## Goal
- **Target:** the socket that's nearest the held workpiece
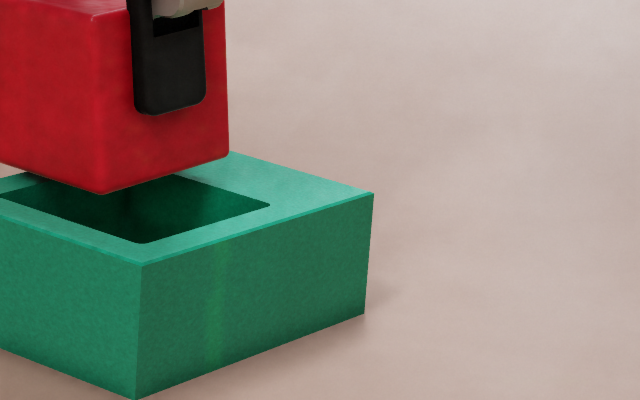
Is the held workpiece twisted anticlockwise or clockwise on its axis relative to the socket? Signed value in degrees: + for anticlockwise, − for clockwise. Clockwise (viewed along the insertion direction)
-6
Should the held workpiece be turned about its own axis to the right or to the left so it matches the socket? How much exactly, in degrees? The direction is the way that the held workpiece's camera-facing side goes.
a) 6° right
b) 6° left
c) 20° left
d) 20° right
a
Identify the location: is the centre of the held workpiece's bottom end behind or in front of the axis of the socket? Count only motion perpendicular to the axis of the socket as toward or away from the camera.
Behind
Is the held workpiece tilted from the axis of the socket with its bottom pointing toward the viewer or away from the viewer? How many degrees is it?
1° away
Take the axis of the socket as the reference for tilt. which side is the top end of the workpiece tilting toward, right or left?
left
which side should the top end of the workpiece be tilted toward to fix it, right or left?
right
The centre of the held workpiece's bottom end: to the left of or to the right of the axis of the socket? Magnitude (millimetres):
7.2 mm left
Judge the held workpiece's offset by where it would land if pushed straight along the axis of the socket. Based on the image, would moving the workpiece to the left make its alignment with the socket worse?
Yes
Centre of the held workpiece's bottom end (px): (110, 160)
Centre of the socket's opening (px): (135, 200)
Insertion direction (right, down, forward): [-0.07, 0.95, 0.29]
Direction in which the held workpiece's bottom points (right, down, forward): [0.02, 0.95, 0.32]
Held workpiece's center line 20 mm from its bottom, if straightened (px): (114, 91)
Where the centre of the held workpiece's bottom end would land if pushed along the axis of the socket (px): (110, 175)
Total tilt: 5°
